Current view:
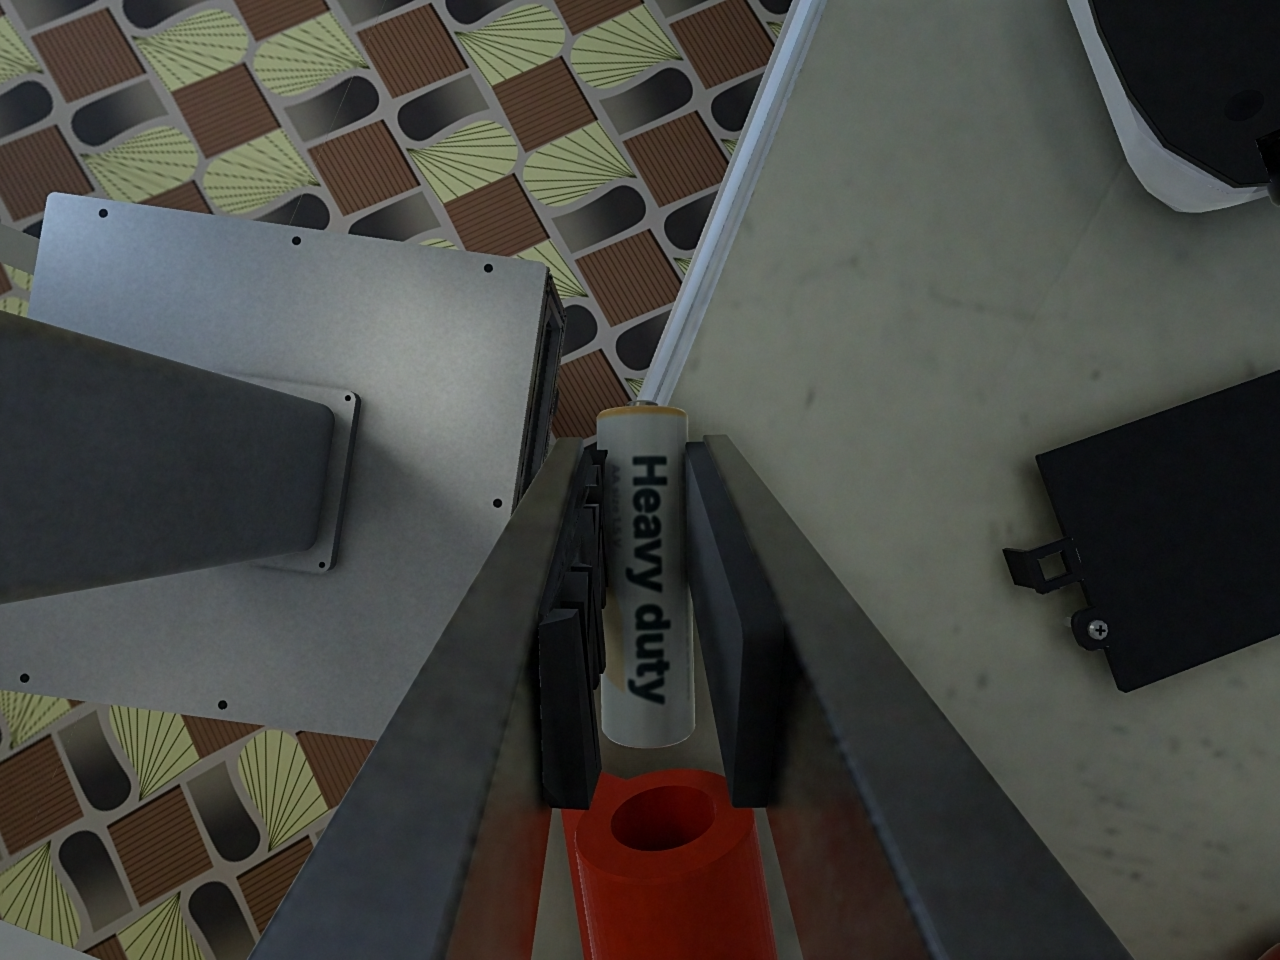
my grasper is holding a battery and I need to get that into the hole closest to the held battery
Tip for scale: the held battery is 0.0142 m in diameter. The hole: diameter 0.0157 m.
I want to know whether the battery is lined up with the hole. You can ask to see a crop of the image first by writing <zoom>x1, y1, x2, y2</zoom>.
<zoom>410, 360, 1010, 960</zoom>
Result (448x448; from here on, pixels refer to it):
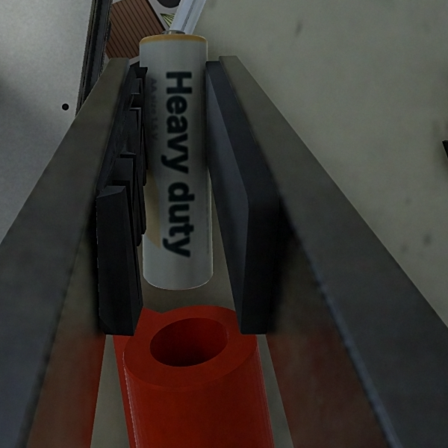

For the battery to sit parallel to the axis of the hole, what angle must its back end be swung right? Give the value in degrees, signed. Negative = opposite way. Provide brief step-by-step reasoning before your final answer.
Leading end at (178, 277)
50 mm back along its center line: (173, 34)
If it were straight, that would be at (139, 36)
The difference has a component of 33.6 px right
At about 4.8 px/mm, that's 33.6 / 4.8 = 7.0 mm
Its back end leans asin(7.0 / 50) = 8° that way, so its leading end points left
=> -8

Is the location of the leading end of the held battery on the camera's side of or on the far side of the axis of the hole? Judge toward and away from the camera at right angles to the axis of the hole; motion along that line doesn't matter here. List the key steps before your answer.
Leading end at (178, 277), hole at (189, 339)
Gap along the axis ≈ 11.3 mm
Pushed straight in, it lands at (186, 332)
Its miss has a component of 7.7 px away from the camera
Scale that way ≈ 2.87 px/mm
Offset = 7.7 / 2.87 = 2.7 mm
=> far side
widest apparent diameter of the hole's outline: 80 px
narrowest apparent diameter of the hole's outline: 47 px
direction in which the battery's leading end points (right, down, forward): [0.02, 1.00, -0.05]
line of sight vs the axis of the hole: 60°
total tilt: 8°
